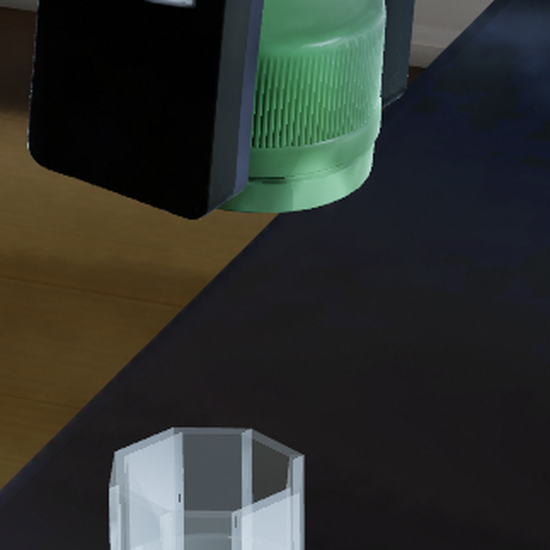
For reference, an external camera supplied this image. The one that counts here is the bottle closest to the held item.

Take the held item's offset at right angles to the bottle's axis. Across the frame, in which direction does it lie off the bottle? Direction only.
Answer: right

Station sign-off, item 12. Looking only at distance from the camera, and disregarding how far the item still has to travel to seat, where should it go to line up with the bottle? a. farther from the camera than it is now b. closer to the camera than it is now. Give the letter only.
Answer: b

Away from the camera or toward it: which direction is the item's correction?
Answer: Toward the camera.

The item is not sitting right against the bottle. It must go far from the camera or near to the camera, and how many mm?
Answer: Near to the camera, by 10.8 mm.

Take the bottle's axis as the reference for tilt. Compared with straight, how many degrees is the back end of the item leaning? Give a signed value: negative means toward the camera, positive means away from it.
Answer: -2°

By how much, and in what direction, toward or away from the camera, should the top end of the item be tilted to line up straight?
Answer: 2° away from the camera

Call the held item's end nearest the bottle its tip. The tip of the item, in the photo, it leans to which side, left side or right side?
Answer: left

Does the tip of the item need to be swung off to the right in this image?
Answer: Yes.

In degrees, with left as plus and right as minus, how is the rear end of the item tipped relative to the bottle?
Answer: -4°
